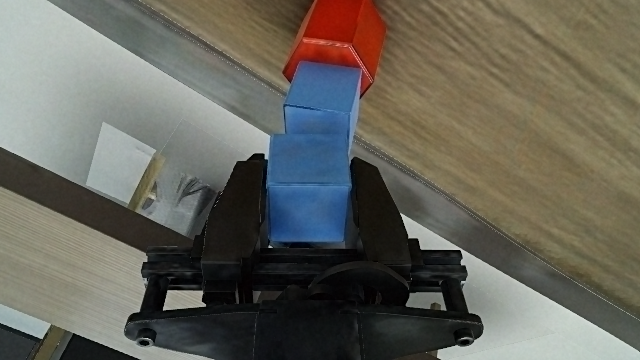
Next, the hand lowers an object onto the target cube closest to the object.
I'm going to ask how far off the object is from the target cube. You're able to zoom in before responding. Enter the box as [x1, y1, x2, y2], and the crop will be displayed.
[250, 100, 420, 270]
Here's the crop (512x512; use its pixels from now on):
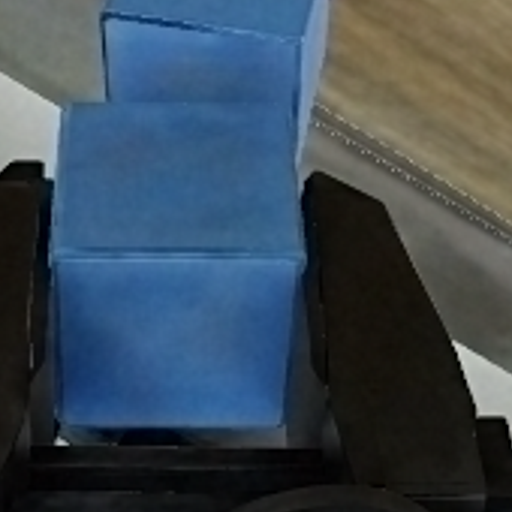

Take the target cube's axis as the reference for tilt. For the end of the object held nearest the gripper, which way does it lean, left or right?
right

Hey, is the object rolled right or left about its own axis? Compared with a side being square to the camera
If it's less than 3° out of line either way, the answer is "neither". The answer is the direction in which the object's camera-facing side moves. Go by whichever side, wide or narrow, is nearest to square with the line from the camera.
neither

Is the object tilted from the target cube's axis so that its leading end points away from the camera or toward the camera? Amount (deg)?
away, 13°

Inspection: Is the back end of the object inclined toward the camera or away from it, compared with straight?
The back end is inclined 13° toward the camera.
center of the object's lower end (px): (173, 192)
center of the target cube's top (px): (200, 104)
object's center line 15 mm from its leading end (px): (174, 267)
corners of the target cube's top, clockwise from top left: (96, 9), (304, 40), (295, 190), (108, 160)
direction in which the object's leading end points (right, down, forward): [-0.03, -0.65, 0.76]
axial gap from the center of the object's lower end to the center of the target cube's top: 0.0163 m
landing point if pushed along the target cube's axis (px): (199, 106)
